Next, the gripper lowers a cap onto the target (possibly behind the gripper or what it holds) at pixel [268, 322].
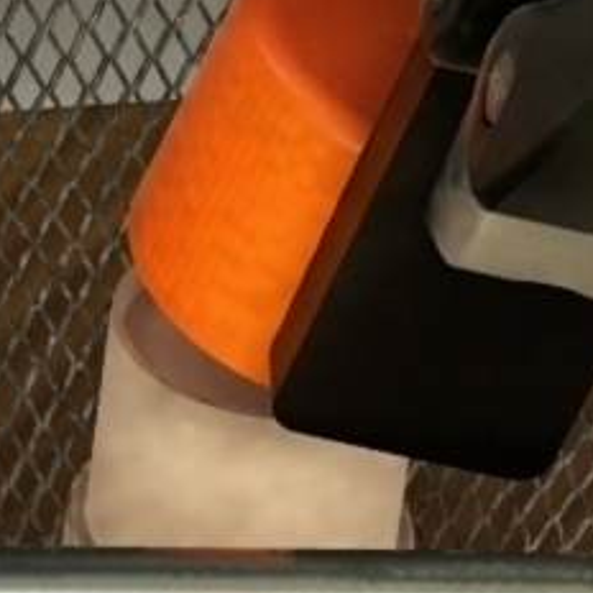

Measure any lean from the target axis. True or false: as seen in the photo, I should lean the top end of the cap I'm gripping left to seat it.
True

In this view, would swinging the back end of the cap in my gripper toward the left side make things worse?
No

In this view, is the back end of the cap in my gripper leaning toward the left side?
No

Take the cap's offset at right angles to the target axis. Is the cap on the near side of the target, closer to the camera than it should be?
Yes

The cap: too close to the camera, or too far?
Too close

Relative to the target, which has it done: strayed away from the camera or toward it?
toward

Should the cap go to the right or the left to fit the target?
It should go to the left.

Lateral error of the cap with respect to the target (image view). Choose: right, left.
Right

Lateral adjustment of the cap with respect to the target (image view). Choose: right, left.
Left

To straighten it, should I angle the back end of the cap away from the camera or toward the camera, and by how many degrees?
Away from the camera, 4 degrees

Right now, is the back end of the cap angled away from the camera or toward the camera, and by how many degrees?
Toward the camera, 4 degrees

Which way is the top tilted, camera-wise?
Toward the camera.
